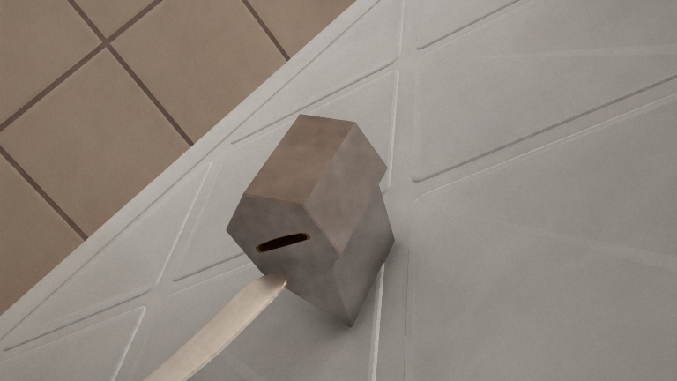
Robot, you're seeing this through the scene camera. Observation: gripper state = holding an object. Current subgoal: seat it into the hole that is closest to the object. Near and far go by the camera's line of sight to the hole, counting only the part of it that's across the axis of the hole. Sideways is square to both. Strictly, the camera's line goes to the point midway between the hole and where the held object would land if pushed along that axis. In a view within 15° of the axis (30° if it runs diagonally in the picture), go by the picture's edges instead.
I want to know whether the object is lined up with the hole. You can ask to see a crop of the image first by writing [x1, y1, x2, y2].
[130, 141, 370, 381]
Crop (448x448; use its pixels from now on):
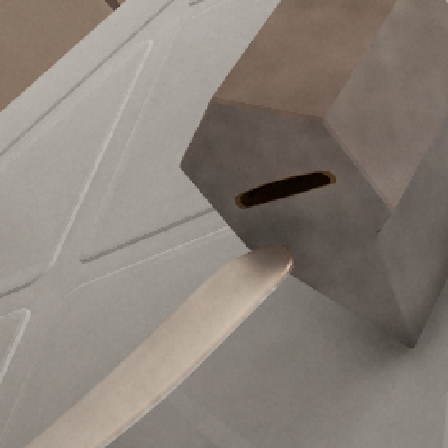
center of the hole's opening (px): (282, 188)
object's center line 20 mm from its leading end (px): (176, 342)
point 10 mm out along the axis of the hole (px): (250, 239)
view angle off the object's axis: 63 deg
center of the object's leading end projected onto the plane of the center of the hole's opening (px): (303, 208)
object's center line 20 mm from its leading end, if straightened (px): (212, 358)
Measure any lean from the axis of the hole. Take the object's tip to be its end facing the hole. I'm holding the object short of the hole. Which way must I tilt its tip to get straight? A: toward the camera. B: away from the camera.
B
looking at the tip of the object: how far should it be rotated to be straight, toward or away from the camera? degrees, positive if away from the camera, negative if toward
+8°
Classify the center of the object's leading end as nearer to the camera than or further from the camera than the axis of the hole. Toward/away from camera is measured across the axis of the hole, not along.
further
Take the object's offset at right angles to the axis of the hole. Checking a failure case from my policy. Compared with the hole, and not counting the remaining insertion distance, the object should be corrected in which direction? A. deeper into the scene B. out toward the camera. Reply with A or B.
B
